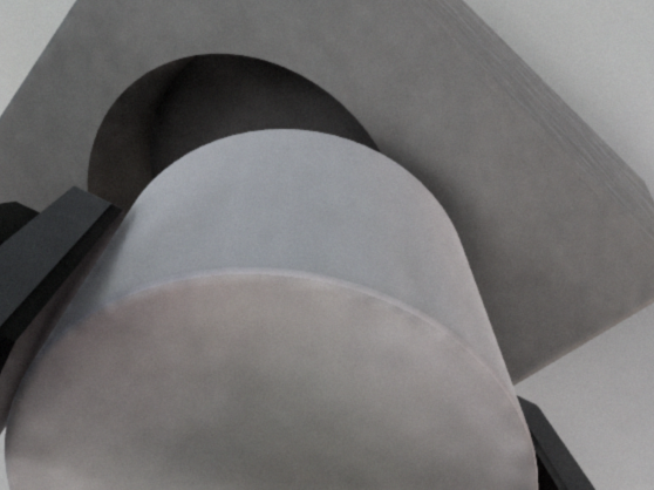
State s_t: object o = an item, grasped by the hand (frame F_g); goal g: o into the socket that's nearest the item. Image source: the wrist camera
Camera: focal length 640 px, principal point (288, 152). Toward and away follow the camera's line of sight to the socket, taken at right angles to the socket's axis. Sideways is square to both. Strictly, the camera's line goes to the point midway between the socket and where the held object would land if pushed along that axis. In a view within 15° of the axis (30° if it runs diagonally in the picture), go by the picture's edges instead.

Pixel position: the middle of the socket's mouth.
(233, 224)
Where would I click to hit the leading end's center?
(288, 290)
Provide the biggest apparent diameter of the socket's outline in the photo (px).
345 px
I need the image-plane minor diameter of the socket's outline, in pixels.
287 px
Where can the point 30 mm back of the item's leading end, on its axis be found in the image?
(270, 446)
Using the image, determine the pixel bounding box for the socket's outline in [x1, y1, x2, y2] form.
[88, 53, 405, 371]
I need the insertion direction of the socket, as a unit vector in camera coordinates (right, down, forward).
[0.32, -0.31, 0.89]
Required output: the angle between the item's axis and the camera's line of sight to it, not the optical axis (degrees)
35 degrees
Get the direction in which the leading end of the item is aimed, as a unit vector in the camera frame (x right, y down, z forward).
[0.07, -0.38, 0.92]
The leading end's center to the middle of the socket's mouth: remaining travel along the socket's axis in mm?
10 mm
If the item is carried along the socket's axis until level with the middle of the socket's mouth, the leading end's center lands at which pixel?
(307, 261)
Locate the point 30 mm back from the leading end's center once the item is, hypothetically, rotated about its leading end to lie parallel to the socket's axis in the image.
(201, 425)
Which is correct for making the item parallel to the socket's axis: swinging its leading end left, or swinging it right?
Right
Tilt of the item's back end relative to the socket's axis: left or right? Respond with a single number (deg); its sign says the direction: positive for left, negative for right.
-14
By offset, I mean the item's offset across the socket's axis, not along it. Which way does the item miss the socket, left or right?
right
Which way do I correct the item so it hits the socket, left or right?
left
